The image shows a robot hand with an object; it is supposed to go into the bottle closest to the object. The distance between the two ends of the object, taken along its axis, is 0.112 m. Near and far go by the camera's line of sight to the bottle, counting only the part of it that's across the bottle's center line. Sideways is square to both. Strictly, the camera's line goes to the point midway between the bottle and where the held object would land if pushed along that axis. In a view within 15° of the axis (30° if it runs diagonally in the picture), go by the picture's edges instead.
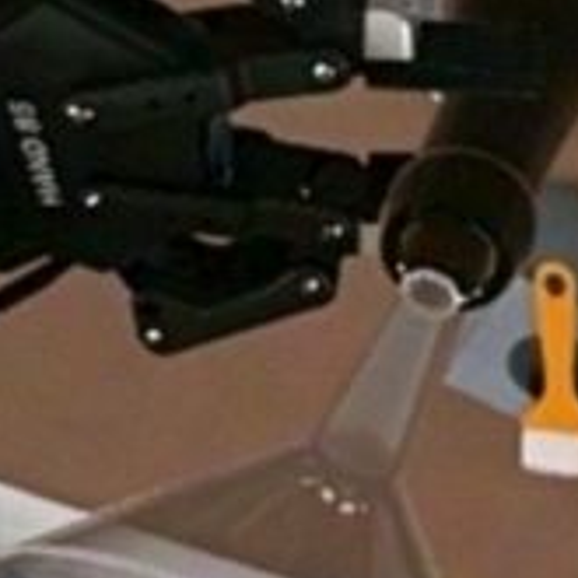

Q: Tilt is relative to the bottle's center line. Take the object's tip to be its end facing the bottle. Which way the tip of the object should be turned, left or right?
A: It should be turned to the left.
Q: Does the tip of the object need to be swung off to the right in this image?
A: No.
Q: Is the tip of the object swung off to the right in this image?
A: Yes.
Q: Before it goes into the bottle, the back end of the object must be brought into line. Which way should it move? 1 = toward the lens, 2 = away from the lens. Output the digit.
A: 1
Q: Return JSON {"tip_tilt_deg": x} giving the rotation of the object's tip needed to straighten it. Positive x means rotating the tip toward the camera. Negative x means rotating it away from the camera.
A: {"tip_tilt_deg": -2}
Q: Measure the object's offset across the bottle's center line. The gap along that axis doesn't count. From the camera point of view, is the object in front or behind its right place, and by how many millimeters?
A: Behind, 2.2 mm
